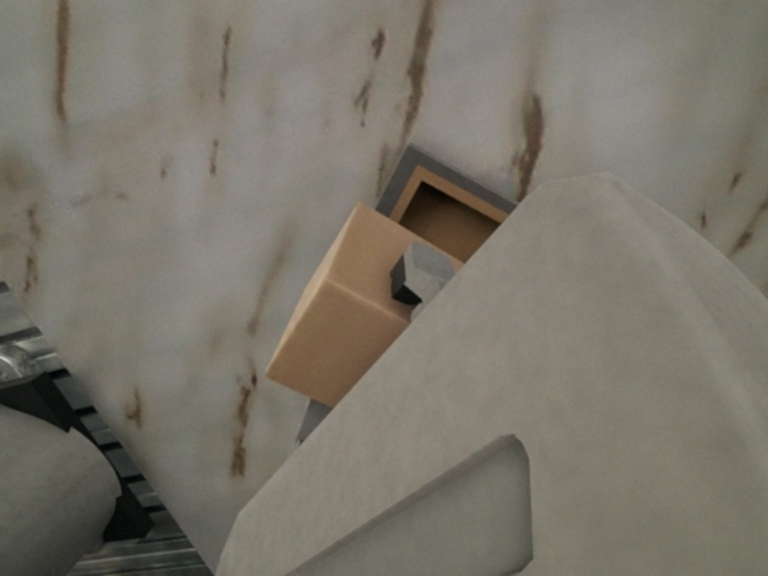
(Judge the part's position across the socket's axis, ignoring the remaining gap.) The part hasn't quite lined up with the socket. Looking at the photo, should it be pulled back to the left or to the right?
It should be pulled back to the right.
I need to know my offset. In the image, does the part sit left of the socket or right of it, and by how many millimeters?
Left of it, 30.0 mm
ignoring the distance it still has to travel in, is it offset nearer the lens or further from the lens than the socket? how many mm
further from the lens, 4.0 mm
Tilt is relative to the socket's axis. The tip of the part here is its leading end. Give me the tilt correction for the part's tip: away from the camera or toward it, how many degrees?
Away from the camera, 15°
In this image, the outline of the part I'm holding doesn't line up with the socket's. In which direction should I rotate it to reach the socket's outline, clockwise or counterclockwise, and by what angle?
Counterclockwise, 5°.
